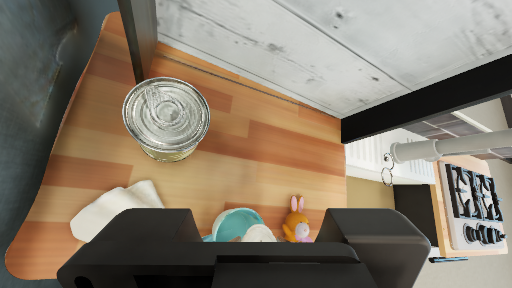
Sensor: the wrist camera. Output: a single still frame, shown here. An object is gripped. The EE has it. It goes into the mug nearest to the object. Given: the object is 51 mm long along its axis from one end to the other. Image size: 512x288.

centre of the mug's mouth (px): (241, 237)
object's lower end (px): (258, 239)
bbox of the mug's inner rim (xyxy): [215, 209, 265, 266]
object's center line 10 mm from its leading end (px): (258, 241)
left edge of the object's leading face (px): (244, 240)
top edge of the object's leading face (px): (258, 223)
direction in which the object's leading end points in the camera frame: [0.02, 0.34, 0.94]
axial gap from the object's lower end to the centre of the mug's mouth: 1.48 cm
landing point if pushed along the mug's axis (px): (253, 236)
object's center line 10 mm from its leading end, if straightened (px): (263, 242)

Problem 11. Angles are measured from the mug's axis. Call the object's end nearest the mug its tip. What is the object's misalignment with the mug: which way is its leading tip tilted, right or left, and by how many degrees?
Right, 25 degrees

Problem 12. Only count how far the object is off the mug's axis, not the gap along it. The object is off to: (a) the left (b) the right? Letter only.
b
